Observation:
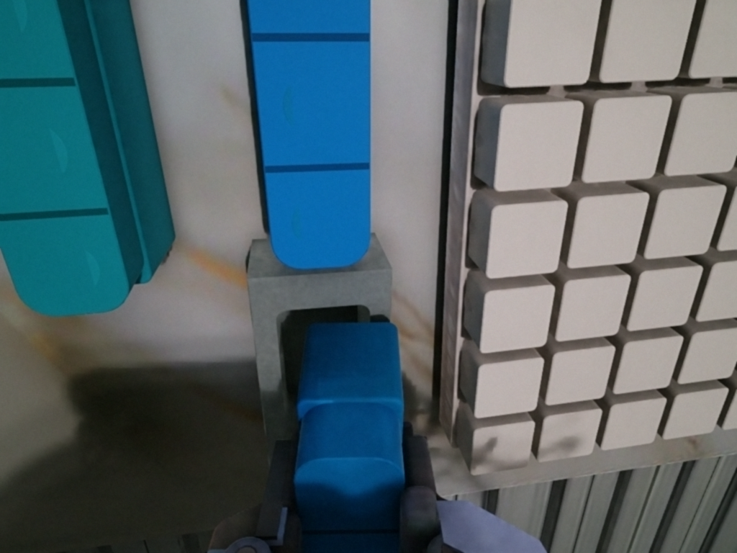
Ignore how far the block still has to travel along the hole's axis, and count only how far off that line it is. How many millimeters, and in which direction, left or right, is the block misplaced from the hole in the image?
9.6 mm, right
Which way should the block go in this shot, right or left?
It should go left.
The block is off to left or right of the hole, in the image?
Right
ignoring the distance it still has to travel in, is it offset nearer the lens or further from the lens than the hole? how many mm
further from the lens, 2.7 mm
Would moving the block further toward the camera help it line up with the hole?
Yes
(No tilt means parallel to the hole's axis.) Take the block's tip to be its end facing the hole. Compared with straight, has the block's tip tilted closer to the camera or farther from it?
Closer to the camera.
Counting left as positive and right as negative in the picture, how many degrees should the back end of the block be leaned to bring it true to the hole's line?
-9°
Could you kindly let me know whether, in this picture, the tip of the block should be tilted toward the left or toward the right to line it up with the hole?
The tip should be tilted toward the left.
